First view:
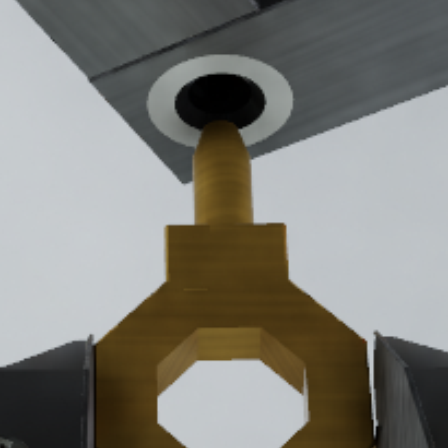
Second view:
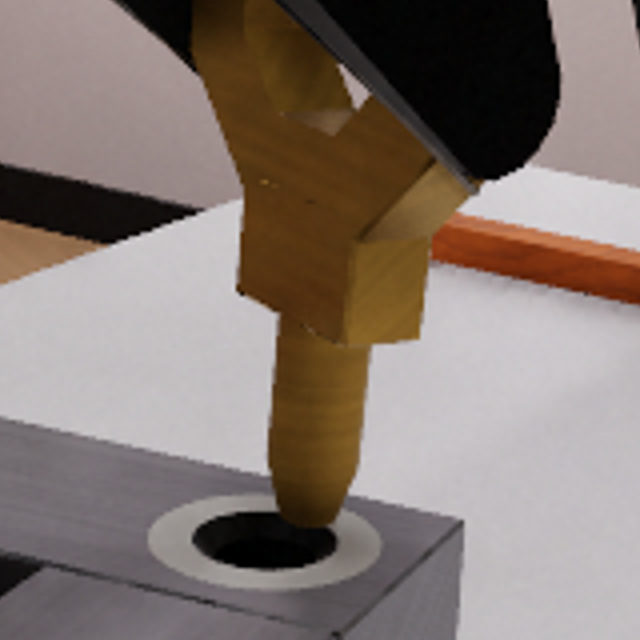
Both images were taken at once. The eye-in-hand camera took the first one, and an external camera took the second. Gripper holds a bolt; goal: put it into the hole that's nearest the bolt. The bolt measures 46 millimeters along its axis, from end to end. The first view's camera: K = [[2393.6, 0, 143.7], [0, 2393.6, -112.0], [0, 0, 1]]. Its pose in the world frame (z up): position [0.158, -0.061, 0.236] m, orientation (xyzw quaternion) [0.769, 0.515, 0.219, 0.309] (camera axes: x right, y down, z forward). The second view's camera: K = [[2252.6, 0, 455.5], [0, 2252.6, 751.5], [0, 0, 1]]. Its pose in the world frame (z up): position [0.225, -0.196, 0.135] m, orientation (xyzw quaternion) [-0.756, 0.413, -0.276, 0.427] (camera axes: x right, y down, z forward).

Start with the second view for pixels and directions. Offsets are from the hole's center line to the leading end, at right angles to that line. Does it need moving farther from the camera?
No.
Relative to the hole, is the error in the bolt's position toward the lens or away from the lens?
Away from the lens
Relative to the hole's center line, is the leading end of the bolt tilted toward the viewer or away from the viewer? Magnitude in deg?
Toward, 1.8°
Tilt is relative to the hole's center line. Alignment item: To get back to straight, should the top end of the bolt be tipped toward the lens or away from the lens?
The top end should be tipped 1.8° toward the lens.
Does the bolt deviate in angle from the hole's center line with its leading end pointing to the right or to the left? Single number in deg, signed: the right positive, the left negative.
-3.2
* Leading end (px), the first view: (220, 129)
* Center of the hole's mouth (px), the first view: (220, 102)
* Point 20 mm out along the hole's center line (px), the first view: (228, 261)
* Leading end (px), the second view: (307, 519)
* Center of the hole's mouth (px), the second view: (265, 540)
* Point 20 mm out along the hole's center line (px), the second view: (273, 234)
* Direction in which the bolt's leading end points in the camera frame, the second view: [-0.12, 0.88, 0.45]
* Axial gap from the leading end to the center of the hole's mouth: 0.8 mm
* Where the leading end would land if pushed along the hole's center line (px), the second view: (306, 530)
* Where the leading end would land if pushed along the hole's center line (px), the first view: (219, 123)
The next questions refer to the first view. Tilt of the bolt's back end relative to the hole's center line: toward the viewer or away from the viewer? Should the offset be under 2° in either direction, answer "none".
Away
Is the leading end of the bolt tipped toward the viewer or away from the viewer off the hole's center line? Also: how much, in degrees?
Toward, 3.6°
